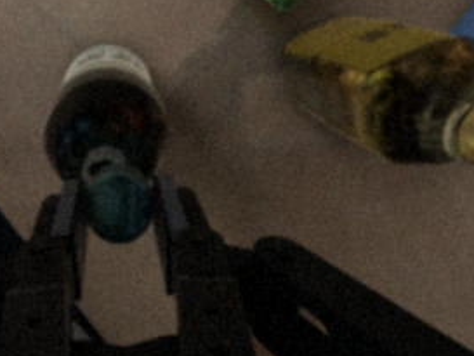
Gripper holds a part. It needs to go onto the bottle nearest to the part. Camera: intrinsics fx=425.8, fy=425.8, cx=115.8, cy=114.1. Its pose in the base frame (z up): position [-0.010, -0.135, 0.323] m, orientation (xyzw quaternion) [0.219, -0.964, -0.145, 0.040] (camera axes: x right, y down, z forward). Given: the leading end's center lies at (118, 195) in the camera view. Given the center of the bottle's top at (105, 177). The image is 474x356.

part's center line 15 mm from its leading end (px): (118, 208)
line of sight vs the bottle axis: 26 degrees
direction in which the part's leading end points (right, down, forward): [0.01, -0.10, 0.99]
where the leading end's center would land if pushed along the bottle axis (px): (117, 170)
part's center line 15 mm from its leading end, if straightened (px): (119, 217)

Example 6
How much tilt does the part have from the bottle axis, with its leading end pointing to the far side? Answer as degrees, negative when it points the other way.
+12

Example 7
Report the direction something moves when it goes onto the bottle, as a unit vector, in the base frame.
[0.00, 0.00, -1.00]

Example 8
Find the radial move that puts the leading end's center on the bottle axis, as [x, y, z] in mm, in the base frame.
[3.2, 5.2, 0.0]

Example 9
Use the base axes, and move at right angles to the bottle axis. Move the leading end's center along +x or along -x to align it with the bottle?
+x

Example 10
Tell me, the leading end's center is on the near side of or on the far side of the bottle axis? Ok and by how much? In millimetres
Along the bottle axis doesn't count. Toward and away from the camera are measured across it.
near side, 3.3 mm

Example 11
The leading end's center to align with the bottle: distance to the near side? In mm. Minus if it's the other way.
-3.3

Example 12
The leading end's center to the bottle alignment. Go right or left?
left
